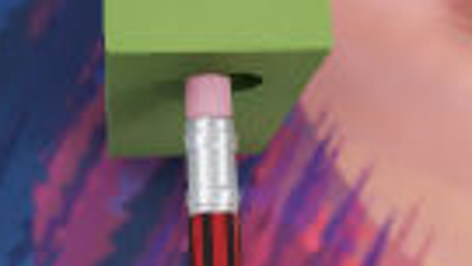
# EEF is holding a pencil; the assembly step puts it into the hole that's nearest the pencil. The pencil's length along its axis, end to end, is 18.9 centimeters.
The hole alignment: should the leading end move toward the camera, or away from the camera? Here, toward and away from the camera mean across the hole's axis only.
away
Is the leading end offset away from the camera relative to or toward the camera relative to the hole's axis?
toward
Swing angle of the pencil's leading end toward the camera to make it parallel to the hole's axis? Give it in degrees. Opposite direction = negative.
-3
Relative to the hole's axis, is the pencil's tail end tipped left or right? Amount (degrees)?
0°
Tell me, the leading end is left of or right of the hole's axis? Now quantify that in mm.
left, 3.3 mm
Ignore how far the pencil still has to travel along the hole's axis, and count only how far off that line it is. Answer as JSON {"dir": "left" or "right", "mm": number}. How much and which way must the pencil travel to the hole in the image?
{"dir": "right", "mm": 3.3}
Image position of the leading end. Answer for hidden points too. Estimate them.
[207, 78]
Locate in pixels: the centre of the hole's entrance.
[228, 82]
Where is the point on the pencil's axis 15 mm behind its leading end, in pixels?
[211, 170]
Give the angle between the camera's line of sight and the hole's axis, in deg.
74°
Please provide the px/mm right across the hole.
6.0
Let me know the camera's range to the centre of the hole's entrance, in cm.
16.6 cm
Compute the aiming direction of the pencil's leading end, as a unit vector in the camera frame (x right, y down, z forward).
[-0.04, -0.98, 0.20]
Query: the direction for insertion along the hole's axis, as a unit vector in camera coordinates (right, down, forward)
[-0.04, -0.97, 0.25]
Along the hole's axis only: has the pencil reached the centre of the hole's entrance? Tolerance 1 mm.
yes
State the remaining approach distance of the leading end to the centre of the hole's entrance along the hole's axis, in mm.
0.9 mm
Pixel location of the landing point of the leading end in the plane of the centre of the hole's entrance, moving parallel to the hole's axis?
[207, 73]
